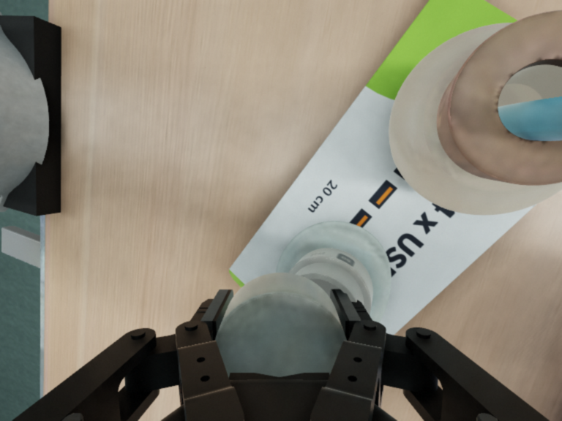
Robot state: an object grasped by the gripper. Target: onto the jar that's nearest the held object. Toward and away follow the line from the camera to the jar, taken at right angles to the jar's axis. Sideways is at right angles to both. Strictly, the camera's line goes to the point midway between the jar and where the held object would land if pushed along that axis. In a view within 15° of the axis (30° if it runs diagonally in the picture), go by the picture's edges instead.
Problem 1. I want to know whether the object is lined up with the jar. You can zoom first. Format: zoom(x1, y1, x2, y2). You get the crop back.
zoom(240, 201, 460, 421)
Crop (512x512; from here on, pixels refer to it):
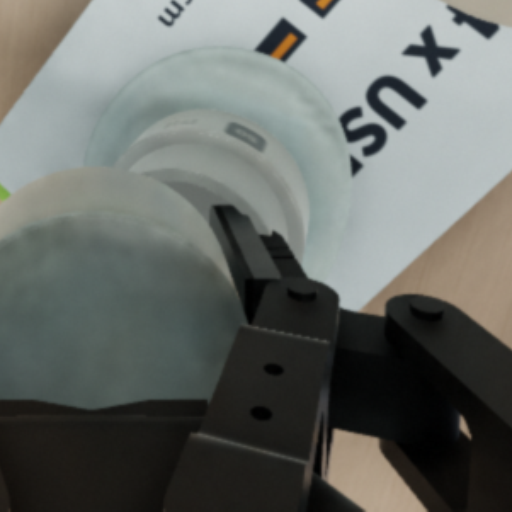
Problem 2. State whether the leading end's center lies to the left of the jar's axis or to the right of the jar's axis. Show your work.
Leading end at (96,294), jar at (179,263)
Gap along the axis ≈ 22.6 mm
Pushed straight on, it lands at (128,246)
Its miss has a component of 52.5 px to the left
Scale that way ≈ 4.55 px/mm
Offset = 52.5 / 4.55 = 11.5 mm
So: Left
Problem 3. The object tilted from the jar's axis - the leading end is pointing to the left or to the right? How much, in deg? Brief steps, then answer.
Leading end at (96,294)
20 mm back along its center line: (94,353)
If it were straight, that would be at (57,351)
The difference has a component of 33.2 px to the right
At about 5.92 px/mm, that's 33.2 / 5.92 = 5.6 mm
Its back end leans asin(5.6 / 20) = 16° that way, so its leading end points to the left
So: Left, 16 degrees
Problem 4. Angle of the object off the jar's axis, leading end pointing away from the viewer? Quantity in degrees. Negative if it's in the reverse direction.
10
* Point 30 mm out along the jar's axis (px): (142,336)
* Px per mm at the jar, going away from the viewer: 4.0
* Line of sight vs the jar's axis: 29 degrees
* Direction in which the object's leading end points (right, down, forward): [0.01, -0.14, 0.99]
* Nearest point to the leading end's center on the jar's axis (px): (153,316)
